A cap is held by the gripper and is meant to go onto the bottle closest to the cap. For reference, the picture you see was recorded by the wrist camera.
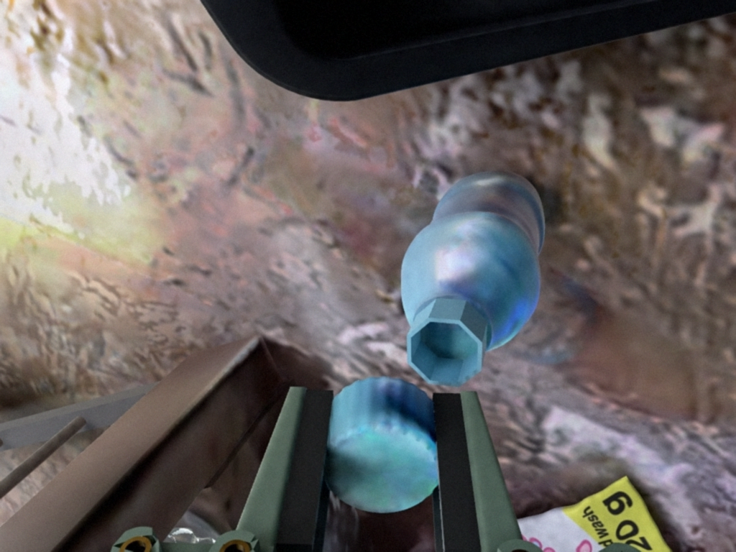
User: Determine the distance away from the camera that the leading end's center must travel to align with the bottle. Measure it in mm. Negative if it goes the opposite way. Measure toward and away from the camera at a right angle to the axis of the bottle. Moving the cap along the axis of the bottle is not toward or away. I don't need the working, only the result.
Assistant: -6.0
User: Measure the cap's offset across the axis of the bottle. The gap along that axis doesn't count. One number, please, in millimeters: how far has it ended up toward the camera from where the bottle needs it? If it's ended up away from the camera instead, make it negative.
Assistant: -6.0 mm
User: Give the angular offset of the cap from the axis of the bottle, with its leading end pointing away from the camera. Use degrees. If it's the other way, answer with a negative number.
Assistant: -2
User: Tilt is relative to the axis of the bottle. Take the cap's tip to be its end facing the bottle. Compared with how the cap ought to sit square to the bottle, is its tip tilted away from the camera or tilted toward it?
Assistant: Toward it
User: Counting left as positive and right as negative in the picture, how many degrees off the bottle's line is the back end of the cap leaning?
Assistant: -14°
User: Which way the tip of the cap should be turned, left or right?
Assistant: It should be turned to the right.
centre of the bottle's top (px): (443, 353)
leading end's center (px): (382, 420)
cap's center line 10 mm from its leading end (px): (382, 446)
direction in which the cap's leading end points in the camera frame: [0.04, -0.48, 0.88]
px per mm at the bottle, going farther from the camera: 2.6
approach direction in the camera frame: [0.27, -0.36, 0.89]
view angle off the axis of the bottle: 30°
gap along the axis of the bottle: 37.4 mm
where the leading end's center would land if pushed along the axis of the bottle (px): (410, 356)
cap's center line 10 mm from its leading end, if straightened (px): (373, 442)
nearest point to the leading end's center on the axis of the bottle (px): (422, 417)
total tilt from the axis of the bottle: 15°
